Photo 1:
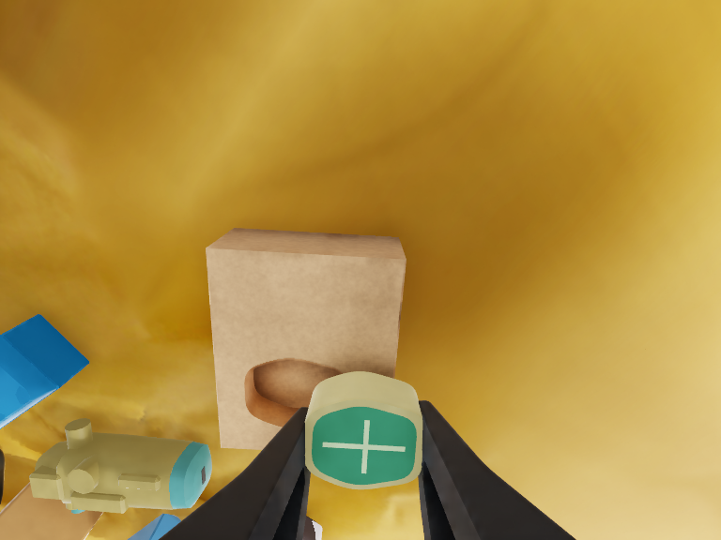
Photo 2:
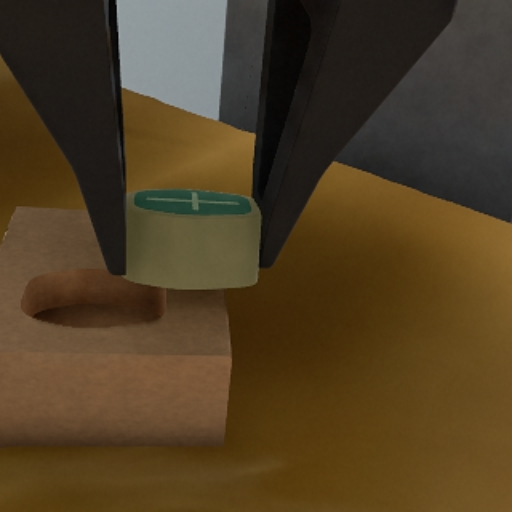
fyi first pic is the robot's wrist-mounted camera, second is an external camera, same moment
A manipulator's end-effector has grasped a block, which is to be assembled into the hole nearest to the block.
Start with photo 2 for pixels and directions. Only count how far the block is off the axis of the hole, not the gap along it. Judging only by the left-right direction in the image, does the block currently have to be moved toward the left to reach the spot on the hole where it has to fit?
Yes
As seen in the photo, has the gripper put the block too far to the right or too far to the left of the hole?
It has put it too far to the right.
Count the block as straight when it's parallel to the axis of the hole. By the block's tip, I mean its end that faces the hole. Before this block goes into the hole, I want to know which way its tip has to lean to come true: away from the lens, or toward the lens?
Away from the lens
